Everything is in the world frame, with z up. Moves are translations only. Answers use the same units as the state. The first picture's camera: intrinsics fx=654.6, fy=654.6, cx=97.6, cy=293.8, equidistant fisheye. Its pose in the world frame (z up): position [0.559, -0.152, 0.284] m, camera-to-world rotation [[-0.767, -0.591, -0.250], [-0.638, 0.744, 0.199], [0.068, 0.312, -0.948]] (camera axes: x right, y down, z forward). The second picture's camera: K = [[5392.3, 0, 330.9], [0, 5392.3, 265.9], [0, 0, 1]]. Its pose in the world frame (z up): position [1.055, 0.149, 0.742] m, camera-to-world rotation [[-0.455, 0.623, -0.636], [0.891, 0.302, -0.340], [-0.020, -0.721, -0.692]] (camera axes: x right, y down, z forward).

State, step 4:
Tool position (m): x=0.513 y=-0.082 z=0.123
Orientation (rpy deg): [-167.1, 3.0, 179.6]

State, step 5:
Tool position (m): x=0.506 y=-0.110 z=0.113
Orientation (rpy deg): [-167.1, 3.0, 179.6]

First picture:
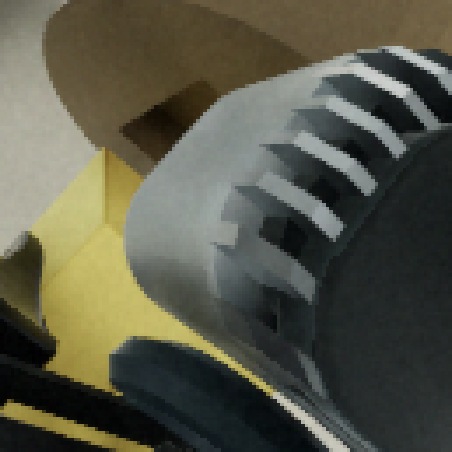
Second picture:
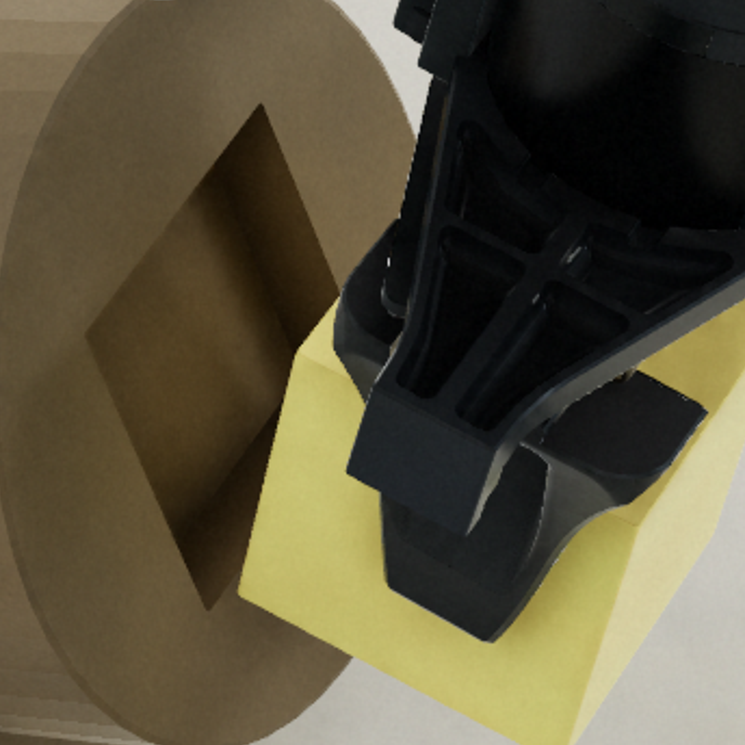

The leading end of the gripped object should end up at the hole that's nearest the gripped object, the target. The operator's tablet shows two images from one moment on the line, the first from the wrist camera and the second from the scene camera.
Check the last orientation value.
[-167.1, 3.0, 179.6]

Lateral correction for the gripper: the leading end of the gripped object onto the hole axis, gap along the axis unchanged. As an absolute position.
x=0.506 y=-0.110 z=0.113
